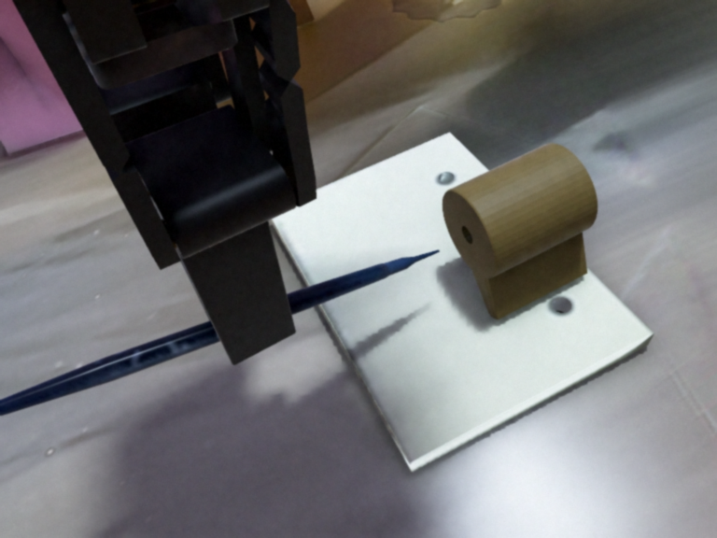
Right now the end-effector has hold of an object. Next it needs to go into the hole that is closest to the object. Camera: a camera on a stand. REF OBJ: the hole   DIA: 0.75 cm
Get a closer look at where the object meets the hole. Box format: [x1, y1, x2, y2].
[370, 170, 510, 310]
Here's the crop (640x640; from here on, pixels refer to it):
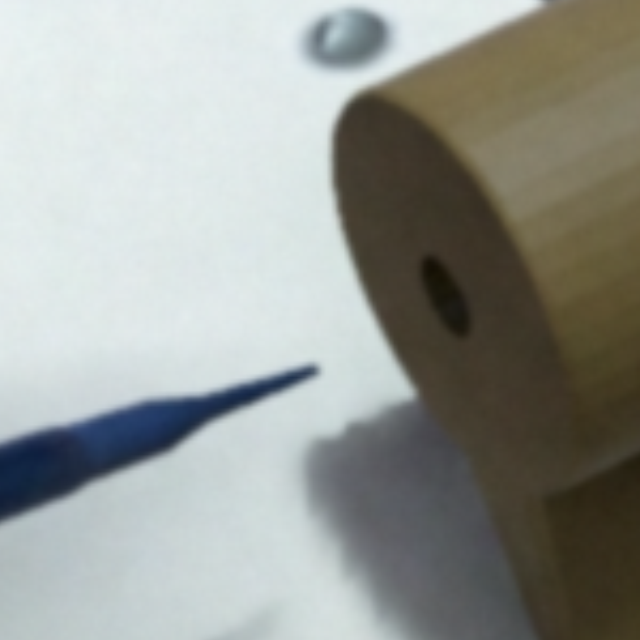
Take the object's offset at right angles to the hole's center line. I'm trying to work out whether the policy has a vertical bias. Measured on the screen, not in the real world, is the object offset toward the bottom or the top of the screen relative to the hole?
Bottom
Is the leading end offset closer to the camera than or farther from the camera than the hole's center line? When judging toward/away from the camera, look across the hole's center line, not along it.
farther
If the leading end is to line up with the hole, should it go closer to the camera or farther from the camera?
closer
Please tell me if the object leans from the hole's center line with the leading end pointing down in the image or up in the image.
down
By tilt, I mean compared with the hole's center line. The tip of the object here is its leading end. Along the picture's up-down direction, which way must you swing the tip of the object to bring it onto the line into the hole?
Upward
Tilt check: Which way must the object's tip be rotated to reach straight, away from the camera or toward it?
The tip must be rotated 17° toward the camera.
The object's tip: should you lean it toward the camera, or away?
toward
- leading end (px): x=315, y=369
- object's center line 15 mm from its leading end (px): x=174, y=420
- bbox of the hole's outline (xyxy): [420, 256, 470, 338]
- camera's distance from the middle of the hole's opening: 21.6 cm
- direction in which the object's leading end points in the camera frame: [0.85, -0.30, 0.43]
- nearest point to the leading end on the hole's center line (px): x=334, y=351
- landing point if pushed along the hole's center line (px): x=423, y=317
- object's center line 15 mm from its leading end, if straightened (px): x=163, y=443
